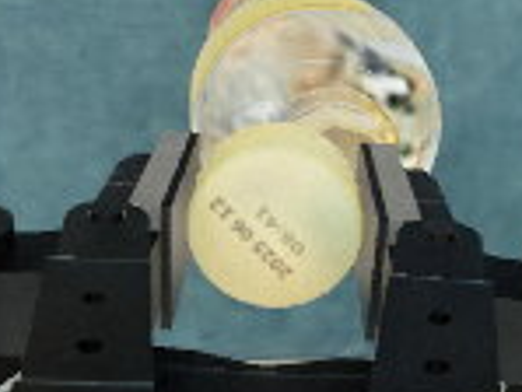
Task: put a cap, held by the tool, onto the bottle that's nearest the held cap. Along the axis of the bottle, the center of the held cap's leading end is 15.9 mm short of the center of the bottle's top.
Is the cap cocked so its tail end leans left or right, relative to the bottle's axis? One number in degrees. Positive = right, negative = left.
-3
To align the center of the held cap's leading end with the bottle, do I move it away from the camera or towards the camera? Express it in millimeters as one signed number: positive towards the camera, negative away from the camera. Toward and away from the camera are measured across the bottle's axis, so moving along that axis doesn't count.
-3.8
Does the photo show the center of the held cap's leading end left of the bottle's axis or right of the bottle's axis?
Left
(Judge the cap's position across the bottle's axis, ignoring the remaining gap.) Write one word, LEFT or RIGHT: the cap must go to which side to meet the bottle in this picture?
RIGHT
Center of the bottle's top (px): (338, 177)
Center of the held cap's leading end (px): (276, 200)
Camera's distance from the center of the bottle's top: 17.2 cm
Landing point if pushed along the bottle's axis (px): (273, 175)
